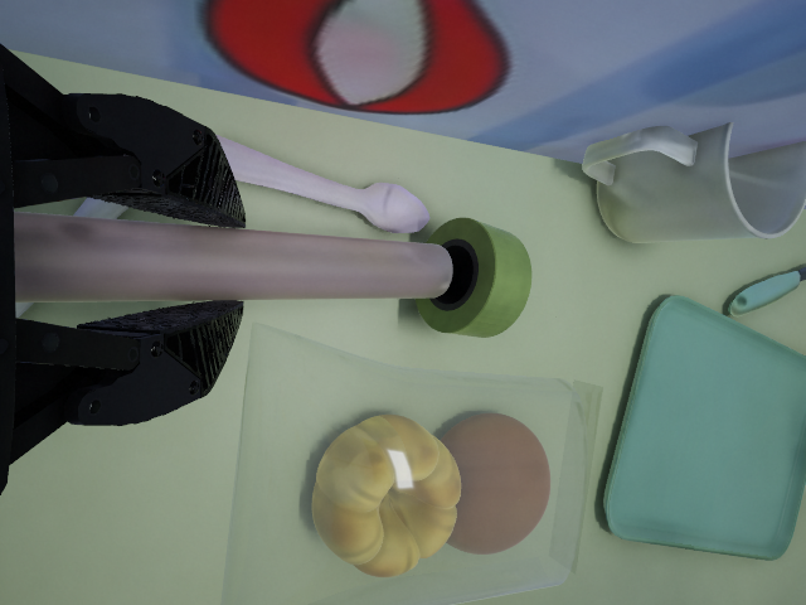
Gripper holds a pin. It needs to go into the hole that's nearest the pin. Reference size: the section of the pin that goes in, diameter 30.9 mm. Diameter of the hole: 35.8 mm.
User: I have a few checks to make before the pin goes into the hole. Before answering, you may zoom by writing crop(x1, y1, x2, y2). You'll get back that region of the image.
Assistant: crop(170, 110, 490, 430)
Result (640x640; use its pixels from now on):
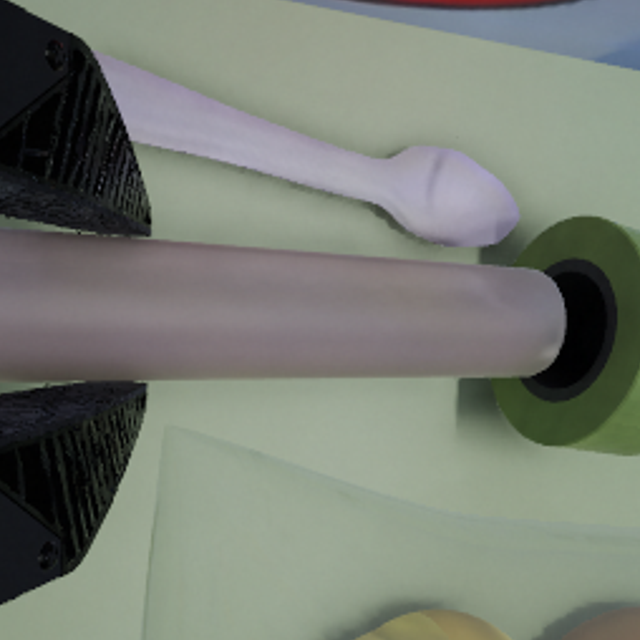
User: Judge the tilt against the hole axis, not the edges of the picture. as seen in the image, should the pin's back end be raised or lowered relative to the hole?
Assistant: it should be raised.
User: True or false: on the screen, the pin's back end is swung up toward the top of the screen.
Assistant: False
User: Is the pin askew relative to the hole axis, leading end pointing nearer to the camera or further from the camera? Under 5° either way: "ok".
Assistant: ok
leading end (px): x=533, y=323
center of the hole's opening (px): x=561, y=330
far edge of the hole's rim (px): x=522, y=320
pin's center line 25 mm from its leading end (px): x=461, y=320
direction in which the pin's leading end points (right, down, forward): [0.81, -0.01, 0.59]
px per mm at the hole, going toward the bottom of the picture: 3.4
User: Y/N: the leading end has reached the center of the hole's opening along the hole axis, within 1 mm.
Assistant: no
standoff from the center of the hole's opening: 13.5 mm
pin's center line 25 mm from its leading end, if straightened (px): x=463, y=306
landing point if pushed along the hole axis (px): x=567, y=331
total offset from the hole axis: 2.8 mm
